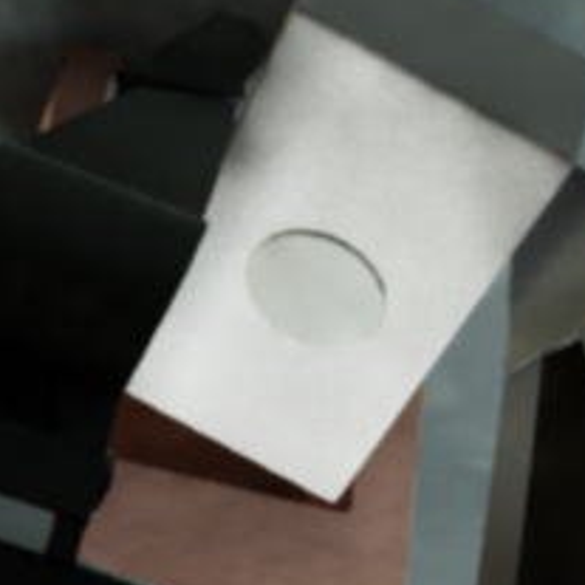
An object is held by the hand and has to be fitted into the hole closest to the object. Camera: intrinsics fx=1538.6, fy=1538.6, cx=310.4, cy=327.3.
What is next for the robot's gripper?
Tilt the object's rear end 3° left and 14° down in the image, pivoting on its leading end. Turn it 18° counterclockwise, as seen from its rear end. Shift the object 1 mm right and 2 mm up in the image. Then guide it straight in.
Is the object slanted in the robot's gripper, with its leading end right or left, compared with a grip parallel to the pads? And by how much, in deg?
right, 4°
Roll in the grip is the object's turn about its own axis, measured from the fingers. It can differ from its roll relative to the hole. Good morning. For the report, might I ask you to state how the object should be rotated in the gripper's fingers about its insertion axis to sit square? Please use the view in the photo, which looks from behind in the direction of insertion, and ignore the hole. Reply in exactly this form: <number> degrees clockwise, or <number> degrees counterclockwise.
12 degrees counterclockwise
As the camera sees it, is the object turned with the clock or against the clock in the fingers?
with
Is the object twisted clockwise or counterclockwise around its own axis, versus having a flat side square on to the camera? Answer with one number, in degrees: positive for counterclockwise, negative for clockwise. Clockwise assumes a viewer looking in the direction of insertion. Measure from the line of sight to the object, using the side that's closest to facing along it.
2
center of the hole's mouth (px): (239, 410)
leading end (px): (248, 397)
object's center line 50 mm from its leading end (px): (382, 168)
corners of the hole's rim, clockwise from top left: (128, 307), (366, 369), (350, 514), (99, 455)
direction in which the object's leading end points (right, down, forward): [-0.37, 0.61, 0.70]
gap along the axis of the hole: 9 mm
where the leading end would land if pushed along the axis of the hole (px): (230, 419)
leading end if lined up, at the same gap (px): (257, 388)
